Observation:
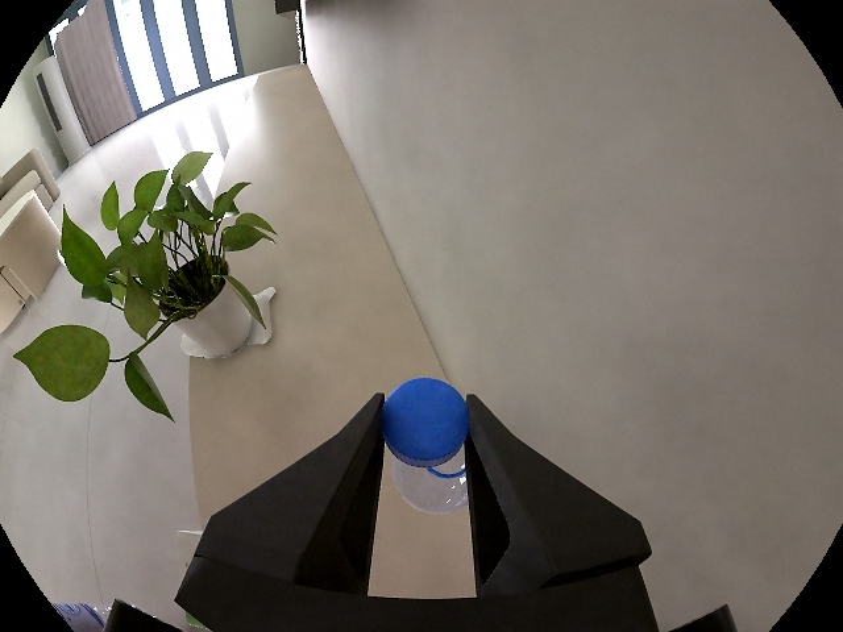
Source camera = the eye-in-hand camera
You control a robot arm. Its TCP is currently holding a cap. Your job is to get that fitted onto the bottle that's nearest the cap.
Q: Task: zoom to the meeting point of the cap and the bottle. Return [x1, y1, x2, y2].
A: [350, 370, 520, 540]
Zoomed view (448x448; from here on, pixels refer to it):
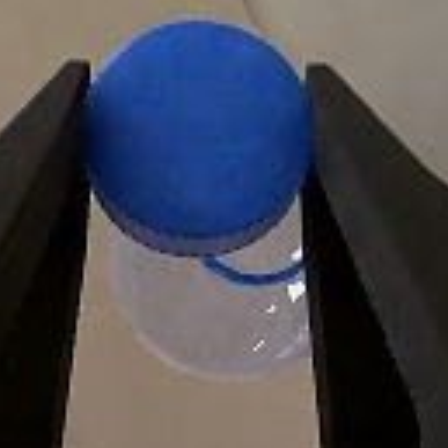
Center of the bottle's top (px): (264, 203)
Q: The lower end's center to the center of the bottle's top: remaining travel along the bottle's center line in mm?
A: Hard to tell when looking along the axis: probably 40 to 57 mm. A look from the side would settle it.
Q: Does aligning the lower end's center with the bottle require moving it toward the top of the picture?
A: Yes
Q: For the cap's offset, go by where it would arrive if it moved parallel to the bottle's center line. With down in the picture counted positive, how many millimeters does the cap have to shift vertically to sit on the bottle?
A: -3.8 mm
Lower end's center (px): (195, 151)
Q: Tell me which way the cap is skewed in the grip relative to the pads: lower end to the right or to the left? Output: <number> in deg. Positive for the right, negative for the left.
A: 0
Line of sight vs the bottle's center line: 14 degrees
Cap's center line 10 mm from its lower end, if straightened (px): (198, 129)
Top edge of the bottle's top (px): (262, 140)
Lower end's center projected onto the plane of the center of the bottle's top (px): (186, 222)
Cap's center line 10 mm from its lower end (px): (197, 129)
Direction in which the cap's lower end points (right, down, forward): [-0.01, 0.58, 0.82]
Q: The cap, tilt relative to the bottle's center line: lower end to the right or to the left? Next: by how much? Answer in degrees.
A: Right, 1 degree
